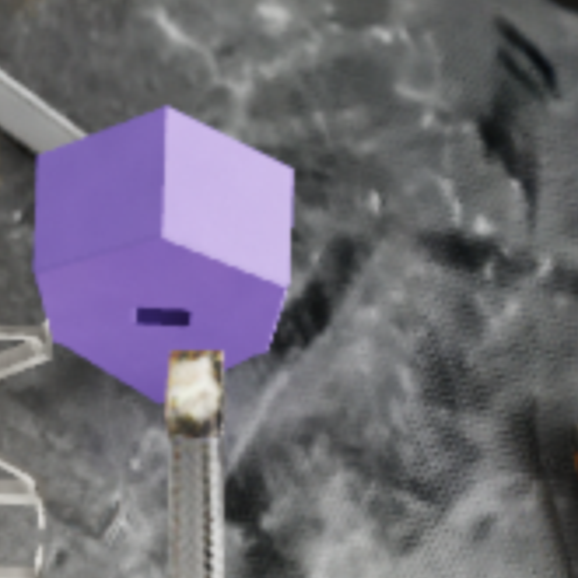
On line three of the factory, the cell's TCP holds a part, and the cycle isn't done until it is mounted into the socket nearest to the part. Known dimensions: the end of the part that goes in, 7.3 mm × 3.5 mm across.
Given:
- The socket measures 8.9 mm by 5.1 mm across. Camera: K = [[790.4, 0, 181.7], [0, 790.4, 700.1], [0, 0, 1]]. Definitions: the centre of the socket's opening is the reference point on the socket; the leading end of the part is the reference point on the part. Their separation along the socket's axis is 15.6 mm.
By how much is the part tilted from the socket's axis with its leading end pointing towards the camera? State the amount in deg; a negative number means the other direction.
-1

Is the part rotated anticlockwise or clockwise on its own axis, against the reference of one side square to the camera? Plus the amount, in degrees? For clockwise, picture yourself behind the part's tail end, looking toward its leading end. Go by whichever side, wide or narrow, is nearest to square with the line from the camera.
Hard to tell from this view: probably between 21° clockwise and 7° anticlockwise. I'd look again from closer, or from another side.

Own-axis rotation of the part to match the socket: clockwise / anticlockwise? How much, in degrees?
Hard to tell from this view: probably between 22° clockwise and 6° anticlockwise. I'd look again from closer, or from another side.

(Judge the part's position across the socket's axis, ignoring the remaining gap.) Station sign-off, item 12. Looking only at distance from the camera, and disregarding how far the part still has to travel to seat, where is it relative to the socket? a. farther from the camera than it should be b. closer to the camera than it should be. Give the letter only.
b

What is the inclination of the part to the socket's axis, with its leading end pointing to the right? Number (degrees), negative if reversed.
-2
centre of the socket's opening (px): (161, 317)
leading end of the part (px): (195, 351)
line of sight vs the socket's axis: 63°
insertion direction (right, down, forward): [0.03, -1.00, 0.01]
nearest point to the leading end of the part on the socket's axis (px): (158, 419)
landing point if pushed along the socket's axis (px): (199, 224)
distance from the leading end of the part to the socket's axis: 23.7 mm
